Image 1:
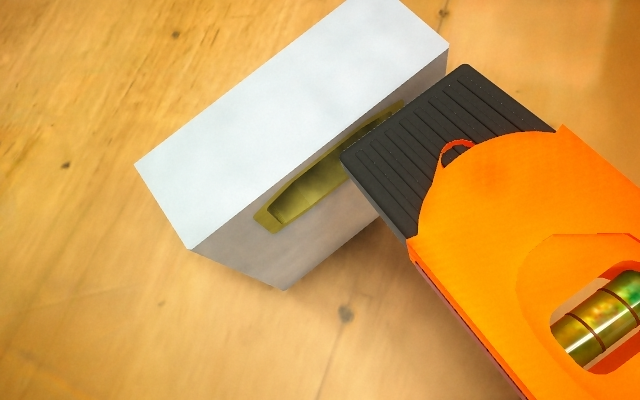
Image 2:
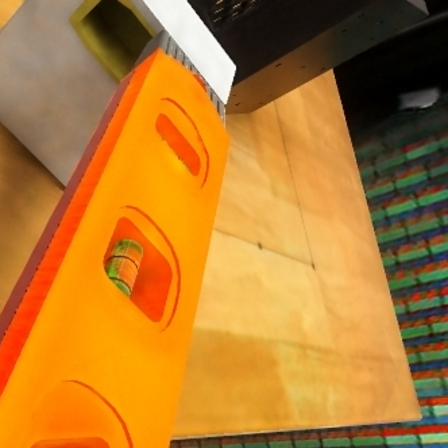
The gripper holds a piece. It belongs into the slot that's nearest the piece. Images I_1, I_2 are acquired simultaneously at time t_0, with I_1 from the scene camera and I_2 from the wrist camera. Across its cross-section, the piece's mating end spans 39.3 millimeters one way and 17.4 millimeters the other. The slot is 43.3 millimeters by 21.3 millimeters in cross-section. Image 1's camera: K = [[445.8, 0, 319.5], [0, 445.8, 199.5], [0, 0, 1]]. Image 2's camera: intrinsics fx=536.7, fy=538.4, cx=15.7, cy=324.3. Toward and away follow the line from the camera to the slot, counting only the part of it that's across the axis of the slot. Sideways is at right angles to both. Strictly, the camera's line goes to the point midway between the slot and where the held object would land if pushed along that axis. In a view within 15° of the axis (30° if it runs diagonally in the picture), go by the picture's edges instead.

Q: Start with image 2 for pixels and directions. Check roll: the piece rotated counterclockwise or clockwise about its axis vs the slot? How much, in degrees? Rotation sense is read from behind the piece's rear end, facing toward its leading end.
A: 0.2° counterclockwise
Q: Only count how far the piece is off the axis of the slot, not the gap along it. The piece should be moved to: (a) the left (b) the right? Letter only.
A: a
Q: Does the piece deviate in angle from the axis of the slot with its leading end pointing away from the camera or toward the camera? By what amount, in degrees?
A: 4.5° away
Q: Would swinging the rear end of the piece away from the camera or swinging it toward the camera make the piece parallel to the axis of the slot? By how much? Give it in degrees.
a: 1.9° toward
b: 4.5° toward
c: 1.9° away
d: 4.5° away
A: d
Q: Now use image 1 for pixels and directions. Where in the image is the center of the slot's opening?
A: (333, 170)
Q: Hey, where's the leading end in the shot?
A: (401, 115)
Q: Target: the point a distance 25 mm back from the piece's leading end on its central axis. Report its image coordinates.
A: (470, 186)
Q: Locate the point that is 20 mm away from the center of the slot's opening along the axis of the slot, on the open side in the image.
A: (378, 222)
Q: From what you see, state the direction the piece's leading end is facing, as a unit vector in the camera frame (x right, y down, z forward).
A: [-0.54, -0.72, 0.42]
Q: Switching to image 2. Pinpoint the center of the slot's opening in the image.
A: (129, 51)
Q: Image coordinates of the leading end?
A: (187, 75)
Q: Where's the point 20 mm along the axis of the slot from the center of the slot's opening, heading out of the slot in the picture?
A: (116, 77)
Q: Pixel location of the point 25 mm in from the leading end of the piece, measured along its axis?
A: (176, 105)
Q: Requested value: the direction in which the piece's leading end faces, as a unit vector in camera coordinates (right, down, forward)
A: [0.35, -0.71, 0.61]
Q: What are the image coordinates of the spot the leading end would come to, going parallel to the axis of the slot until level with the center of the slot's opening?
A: (190, 68)
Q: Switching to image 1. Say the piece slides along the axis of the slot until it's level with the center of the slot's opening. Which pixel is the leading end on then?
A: (386, 100)
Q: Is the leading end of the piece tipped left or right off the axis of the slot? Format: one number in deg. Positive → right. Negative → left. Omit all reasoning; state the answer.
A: 1.5
